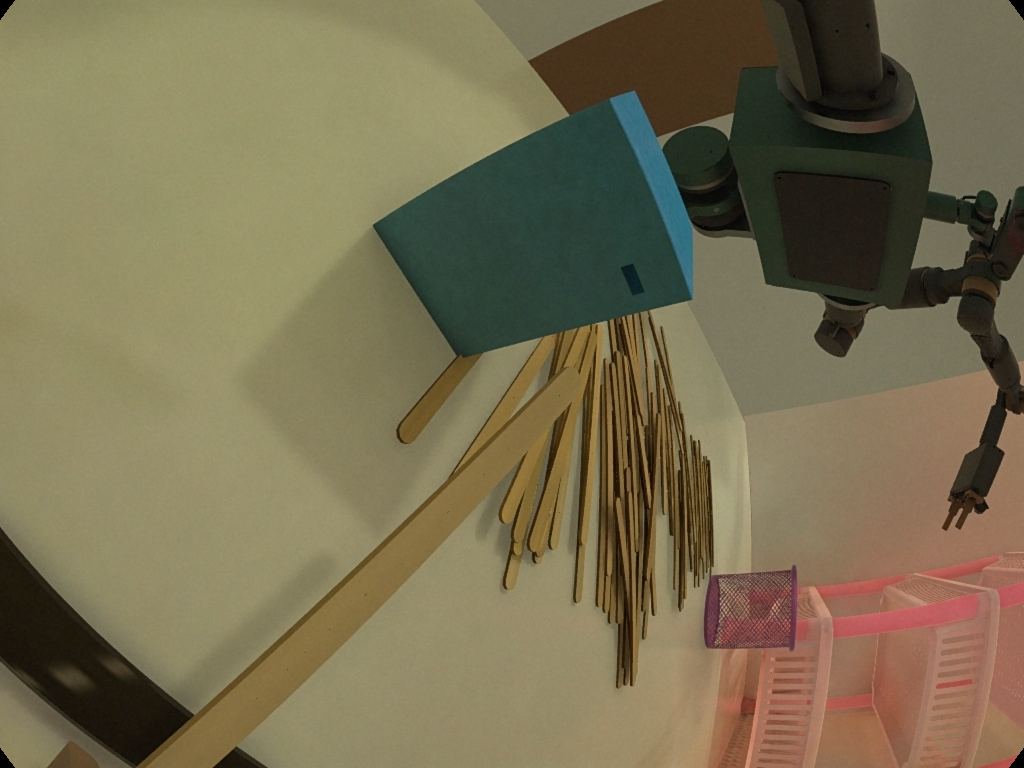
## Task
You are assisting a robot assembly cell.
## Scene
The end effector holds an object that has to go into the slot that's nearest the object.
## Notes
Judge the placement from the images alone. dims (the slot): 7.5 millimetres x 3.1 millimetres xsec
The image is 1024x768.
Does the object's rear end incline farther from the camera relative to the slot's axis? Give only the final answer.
No
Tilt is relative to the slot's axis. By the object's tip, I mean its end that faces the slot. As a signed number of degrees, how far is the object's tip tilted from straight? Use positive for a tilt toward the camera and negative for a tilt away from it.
-2.6°
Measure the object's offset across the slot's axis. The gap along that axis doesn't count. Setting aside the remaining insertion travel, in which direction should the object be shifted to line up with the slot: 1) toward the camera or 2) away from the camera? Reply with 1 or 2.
1
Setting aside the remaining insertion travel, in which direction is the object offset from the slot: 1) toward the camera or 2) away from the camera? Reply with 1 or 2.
2
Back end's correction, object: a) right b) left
a
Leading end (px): x=576, y=374
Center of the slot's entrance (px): x=632, y=279
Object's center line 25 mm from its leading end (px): x=497, y=457
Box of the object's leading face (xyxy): [569, 362, 583, 386]
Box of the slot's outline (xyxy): [620, 263, 644, 295]
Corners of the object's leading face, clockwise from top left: x=569, y=363, x=574, y=362, x=583, y=385, x=577, y=386
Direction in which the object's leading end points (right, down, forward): [0.56, -0.50, 0.66]
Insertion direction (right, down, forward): [0.35, -0.63, 0.69]
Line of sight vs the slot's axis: 27.2°
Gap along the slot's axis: 27.7 mm
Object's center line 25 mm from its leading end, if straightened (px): x=533, y=480
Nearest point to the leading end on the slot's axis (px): x=612, y=350
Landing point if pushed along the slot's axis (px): x=603, y=301
